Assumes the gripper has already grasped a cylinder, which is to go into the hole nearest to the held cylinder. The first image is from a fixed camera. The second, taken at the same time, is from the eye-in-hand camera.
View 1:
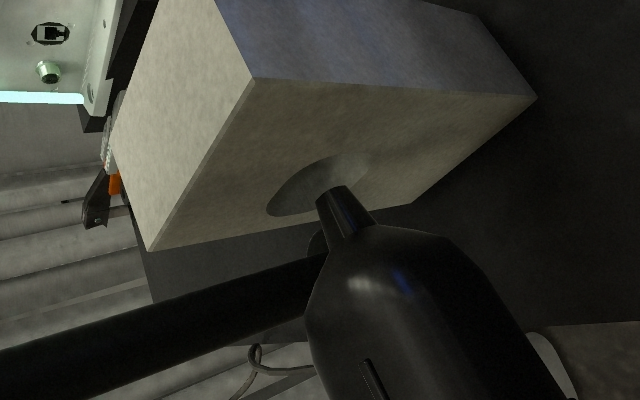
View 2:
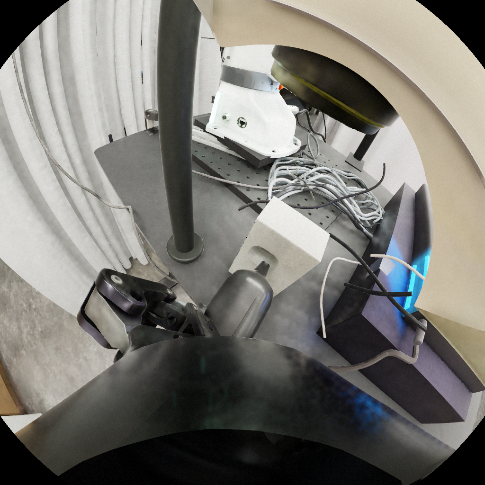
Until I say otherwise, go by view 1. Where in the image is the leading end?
(330, 195)

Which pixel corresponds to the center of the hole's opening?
(320, 186)

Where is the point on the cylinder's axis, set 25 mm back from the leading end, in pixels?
(374, 275)

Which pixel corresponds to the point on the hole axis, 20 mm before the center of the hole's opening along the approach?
(350, 246)

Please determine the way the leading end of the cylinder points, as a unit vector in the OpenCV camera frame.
[-0.44, -0.84, 0.32]

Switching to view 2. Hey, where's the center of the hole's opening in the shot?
(262, 258)

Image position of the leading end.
(265, 264)

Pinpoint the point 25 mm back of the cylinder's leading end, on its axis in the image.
(253, 284)

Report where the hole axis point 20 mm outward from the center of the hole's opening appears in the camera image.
(253, 273)

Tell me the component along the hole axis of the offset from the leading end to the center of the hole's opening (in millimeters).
5.8

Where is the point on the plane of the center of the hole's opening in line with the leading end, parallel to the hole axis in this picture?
(267, 260)

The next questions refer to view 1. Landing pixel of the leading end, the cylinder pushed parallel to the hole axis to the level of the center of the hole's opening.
(321, 177)

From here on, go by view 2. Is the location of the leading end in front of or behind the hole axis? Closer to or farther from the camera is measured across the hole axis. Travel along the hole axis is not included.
In front

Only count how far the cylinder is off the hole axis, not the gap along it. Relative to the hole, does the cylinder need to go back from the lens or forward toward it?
Back from the lens, 2.3 mm.

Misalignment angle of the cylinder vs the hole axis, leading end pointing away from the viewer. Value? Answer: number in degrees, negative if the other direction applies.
-1
